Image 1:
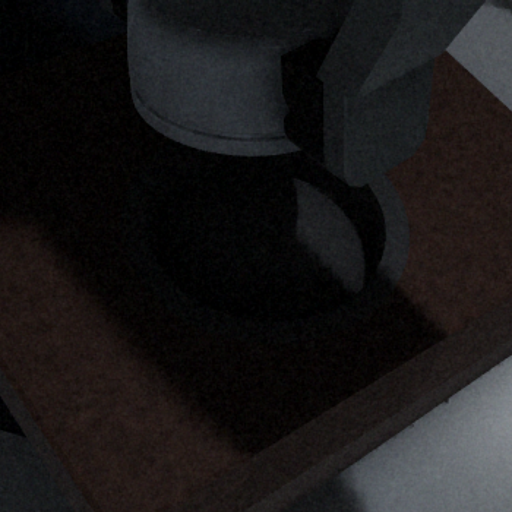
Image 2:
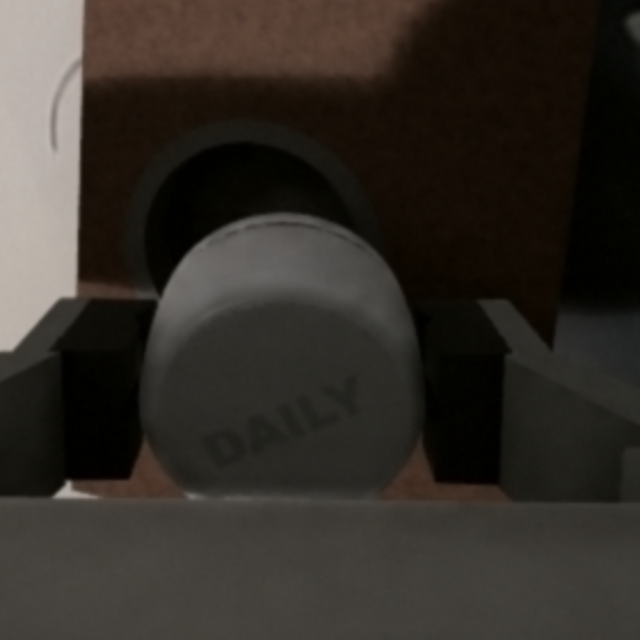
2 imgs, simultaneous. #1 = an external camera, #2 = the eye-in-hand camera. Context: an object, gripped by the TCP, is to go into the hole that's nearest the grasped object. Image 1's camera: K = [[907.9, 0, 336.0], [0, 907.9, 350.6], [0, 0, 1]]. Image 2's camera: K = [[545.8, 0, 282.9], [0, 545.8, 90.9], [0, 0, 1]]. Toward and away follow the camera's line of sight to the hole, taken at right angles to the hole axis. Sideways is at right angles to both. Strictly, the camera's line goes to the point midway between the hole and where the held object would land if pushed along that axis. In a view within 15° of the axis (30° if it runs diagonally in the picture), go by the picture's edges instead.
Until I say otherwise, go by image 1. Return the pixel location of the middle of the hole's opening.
[268, 221]
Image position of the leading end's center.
[247, 92]
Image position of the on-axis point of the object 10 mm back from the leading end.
[247, 39]
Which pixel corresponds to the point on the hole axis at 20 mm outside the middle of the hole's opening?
[275, 146]
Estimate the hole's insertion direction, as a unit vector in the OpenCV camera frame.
[-0.13, 0.53, 0.84]
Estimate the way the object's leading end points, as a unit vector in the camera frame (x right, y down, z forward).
[-0.07, 0.69, 0.72]
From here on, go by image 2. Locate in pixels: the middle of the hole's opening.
[247, 251]
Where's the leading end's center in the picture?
[283, 327]
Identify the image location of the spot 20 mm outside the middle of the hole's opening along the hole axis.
[217, 297]
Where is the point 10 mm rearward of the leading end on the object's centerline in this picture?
[282, 370]
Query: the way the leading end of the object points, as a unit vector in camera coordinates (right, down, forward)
[0.01, -0.19, 0.98]
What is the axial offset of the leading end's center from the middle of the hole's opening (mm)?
21.8
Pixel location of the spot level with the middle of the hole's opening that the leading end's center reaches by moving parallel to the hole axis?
[304, 271]
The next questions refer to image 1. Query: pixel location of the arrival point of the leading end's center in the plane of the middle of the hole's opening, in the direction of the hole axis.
[242, 176]
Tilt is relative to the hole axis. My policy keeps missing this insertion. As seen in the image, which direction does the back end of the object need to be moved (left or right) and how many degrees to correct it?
Right, 3 degrees
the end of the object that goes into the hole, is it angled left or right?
right
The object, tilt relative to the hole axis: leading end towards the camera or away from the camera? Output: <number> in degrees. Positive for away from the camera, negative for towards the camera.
-11
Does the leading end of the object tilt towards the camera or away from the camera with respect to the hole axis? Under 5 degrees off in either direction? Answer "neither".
towards
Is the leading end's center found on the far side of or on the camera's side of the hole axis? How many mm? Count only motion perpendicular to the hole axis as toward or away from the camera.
10.7 mm to the far side
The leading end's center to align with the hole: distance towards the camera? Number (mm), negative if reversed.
10.7
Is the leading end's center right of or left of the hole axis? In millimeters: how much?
5.6 mm left
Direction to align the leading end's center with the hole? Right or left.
right
